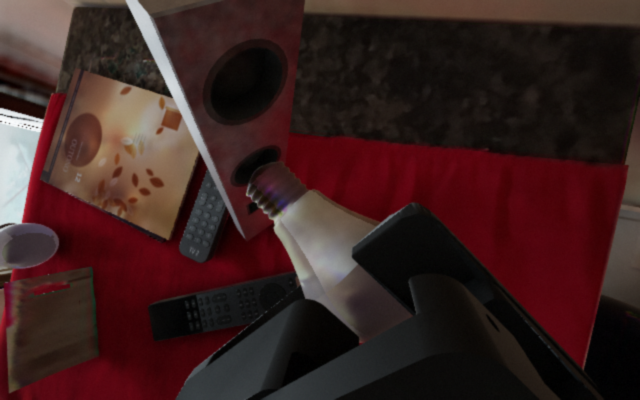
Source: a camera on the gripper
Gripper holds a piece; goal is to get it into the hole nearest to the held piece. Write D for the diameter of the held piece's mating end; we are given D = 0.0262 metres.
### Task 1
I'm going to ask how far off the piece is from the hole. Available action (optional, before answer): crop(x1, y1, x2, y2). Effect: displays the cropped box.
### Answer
crop(190, 130, 440, 380)
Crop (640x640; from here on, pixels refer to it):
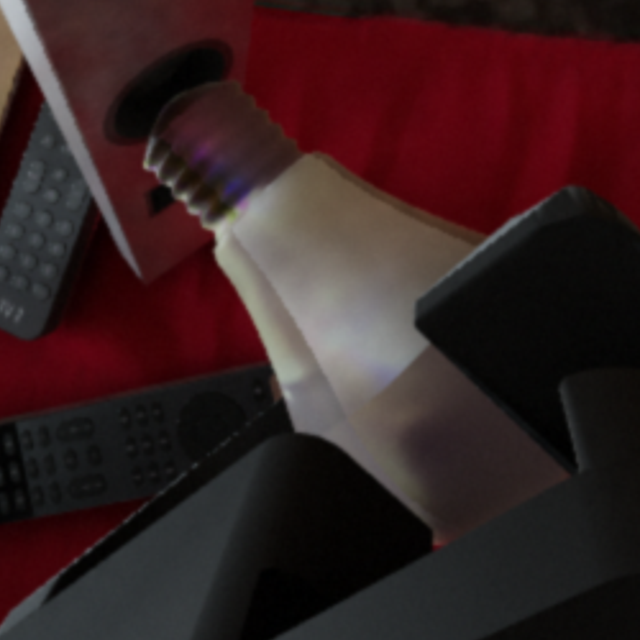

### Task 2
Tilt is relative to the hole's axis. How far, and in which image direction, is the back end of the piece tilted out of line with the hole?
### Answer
5° to the right

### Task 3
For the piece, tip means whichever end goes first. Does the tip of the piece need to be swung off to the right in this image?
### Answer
Yes.

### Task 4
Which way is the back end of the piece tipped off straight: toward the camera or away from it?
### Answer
The back end is tipped away from the camera.

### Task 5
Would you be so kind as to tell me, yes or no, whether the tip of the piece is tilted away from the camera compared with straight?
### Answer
No

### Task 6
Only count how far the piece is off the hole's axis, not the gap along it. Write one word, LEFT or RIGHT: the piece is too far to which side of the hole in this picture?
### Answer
LEFT

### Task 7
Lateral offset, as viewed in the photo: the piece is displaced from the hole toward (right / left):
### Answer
Left

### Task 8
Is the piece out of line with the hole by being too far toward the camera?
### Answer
Yes

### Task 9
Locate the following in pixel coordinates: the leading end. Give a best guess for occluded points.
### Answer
(174, 105)

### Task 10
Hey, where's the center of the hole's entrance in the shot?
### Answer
(171, 95)

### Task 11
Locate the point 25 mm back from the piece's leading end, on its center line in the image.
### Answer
(256, 190)

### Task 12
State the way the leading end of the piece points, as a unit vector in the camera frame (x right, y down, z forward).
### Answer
[-0.70, -0.72, 0.03]

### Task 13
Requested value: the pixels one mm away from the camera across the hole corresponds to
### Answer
2.0

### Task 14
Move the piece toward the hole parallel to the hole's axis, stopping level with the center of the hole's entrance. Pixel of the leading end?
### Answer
(161, 90)

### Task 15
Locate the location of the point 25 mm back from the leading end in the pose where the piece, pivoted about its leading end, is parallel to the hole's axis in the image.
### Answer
(246, 196)
